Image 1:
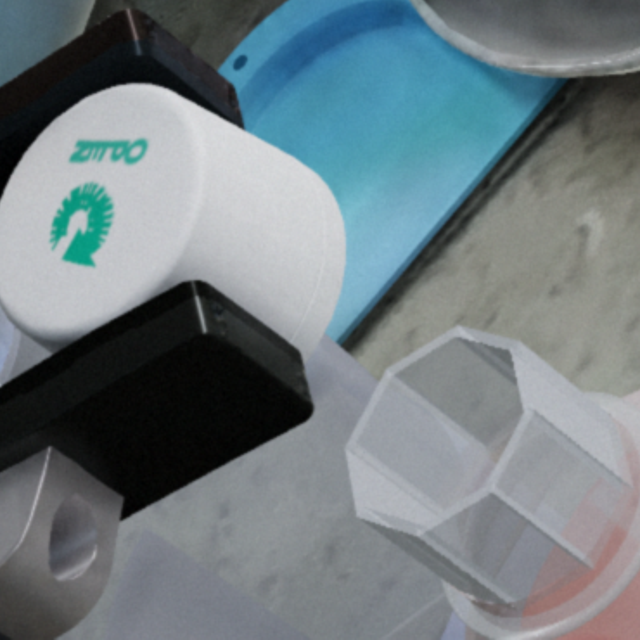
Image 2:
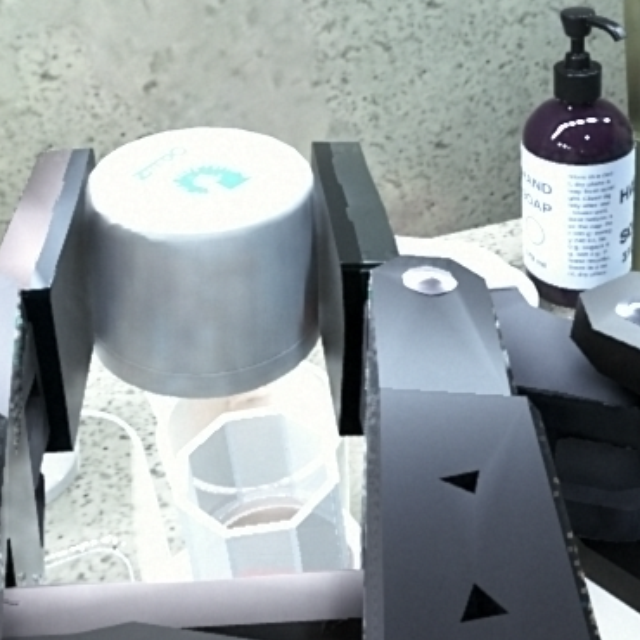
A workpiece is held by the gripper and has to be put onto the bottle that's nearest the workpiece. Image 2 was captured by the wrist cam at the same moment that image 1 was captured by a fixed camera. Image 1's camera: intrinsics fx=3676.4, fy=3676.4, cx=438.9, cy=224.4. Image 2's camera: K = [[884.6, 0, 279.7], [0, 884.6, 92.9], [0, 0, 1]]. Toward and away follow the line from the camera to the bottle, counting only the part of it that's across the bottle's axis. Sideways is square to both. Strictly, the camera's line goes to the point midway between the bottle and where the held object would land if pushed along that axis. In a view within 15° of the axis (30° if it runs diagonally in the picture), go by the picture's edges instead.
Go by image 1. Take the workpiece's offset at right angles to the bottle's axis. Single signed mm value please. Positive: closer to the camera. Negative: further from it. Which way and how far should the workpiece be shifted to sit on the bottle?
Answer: 4.5
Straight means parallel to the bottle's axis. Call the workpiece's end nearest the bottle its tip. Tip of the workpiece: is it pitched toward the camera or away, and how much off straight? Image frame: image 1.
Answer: Away, 5°
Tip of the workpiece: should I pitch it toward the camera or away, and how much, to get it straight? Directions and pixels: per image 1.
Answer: Toward, 5°
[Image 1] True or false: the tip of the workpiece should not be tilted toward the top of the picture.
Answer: True
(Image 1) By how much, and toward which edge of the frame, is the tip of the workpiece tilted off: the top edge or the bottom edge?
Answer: 4° toward the top edge
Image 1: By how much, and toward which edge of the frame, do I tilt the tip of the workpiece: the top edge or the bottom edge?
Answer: 4° toward the bottom edge
